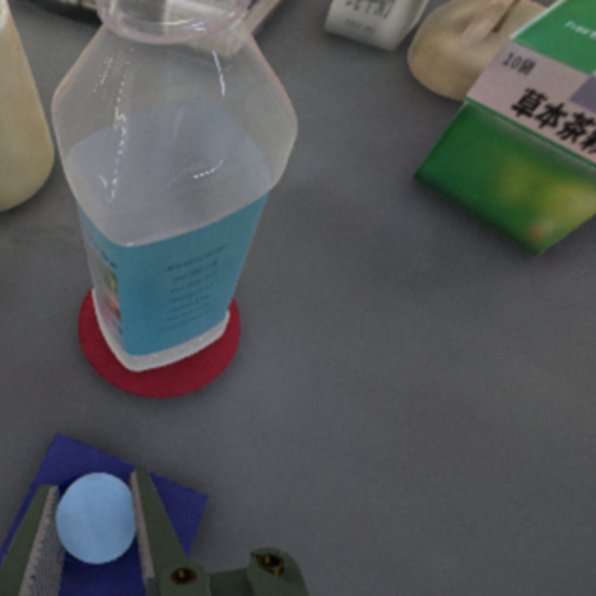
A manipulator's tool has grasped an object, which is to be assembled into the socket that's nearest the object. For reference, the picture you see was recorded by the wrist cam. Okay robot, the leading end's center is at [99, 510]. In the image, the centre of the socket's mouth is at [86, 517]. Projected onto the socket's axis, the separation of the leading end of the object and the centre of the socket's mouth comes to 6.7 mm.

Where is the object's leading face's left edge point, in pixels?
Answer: [61, 511]
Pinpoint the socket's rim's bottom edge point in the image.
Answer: [85, 564]
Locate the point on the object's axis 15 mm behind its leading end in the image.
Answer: [96, 519]
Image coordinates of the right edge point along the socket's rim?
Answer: [128, 517]
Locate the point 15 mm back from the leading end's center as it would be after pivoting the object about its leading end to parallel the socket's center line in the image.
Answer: [94, 508]
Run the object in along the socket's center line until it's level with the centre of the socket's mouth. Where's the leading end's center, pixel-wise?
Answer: [100, 511]
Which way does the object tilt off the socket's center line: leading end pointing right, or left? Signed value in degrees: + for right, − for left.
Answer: -2
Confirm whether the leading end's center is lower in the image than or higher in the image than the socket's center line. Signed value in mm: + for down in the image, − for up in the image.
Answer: -2.4
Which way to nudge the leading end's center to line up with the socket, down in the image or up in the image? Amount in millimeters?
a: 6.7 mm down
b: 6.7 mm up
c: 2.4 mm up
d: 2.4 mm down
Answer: d
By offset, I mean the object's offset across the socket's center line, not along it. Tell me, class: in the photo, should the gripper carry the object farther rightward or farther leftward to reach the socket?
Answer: It should carry it farther leftward.
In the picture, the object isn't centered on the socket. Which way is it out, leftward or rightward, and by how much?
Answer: Rightward, 6.4 mm
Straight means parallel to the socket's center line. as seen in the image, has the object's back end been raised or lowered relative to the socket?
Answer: it's been lowered.
